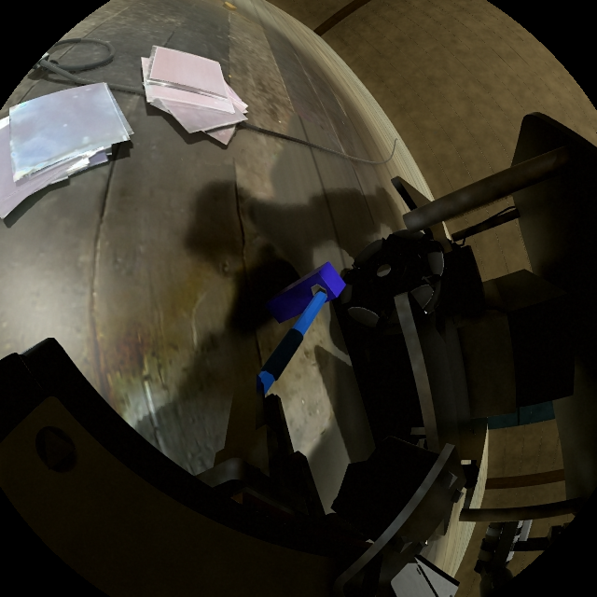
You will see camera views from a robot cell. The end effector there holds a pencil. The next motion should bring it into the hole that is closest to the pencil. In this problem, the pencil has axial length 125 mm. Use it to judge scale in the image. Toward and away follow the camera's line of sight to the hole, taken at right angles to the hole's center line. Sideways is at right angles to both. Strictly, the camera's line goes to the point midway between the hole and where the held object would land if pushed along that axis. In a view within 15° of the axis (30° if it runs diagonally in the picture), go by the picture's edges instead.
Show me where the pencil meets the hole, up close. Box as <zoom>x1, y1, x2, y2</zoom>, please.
<zoom>270, 260, 370, 360</zoom>
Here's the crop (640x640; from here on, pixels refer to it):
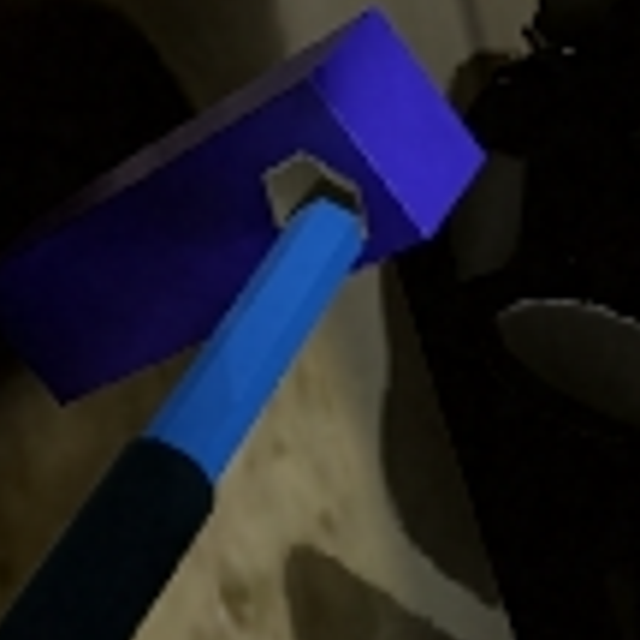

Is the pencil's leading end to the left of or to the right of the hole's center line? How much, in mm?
3.2 mm right

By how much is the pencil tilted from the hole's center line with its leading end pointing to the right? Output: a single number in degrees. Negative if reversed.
-4

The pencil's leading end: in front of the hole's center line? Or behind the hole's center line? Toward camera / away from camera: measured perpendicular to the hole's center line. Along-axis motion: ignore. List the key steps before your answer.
Leading end at [330, 229], hole at [316, 206]
Gap along the axis ≈ 5.6 mm
Pushed straight in, it lands at [348, 205]
Its miss has a component of 21.6 px toward the viewer
Scale that way ≈ 5.74 px/mm
Offset = 21.6 / 5.74 = 3.8 mm
Answer: In front
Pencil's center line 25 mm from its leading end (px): [246, 358]
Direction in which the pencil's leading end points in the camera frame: [0.45, -0.59, 0.67]
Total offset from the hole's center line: 4.9 mm
